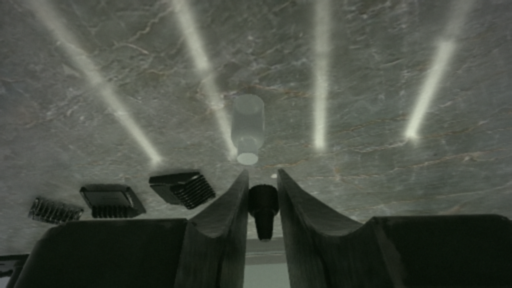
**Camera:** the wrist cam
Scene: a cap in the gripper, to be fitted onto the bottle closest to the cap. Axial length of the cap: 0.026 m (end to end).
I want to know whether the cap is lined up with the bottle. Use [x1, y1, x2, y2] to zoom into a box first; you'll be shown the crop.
[190, 130, 330, 270]
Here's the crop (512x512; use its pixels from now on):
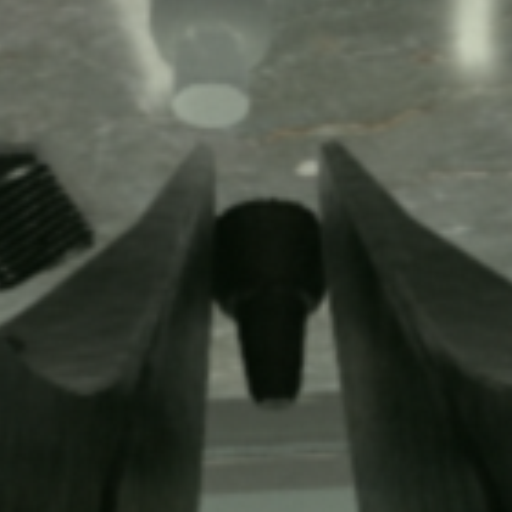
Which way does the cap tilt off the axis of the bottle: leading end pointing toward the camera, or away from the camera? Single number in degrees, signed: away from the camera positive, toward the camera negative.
1
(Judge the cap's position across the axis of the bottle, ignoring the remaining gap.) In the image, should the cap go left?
Yes
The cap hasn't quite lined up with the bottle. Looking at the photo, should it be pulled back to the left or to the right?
It should be pulled back to the left.
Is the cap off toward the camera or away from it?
away
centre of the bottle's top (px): (210, 106)
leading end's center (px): (265, 226)
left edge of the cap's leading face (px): (211, 227)
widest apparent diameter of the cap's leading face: 108 px
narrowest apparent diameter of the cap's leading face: 54 px
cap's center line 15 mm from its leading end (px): (271, 326)
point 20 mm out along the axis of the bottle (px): (208, 223)
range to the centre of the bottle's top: 15.4 cm
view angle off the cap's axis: 60 degrees
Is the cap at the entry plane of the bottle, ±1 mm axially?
no
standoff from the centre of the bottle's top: 19 mm
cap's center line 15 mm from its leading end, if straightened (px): (268, 326)
